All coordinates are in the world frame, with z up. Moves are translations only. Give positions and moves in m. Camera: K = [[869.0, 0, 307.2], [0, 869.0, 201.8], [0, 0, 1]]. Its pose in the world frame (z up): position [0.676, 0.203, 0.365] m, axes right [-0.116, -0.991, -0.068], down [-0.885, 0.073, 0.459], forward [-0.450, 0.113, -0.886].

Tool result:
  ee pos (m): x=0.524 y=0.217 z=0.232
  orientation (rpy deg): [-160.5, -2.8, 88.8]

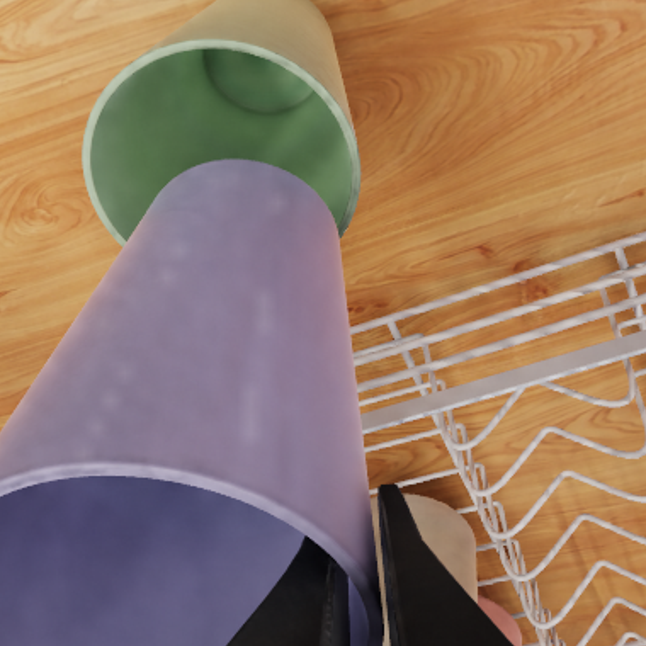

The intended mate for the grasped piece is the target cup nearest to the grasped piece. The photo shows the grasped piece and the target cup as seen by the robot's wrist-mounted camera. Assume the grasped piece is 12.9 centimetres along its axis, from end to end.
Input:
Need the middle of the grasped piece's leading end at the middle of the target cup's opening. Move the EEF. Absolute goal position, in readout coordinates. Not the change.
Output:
x=0.543 y=0.222 z=0.224
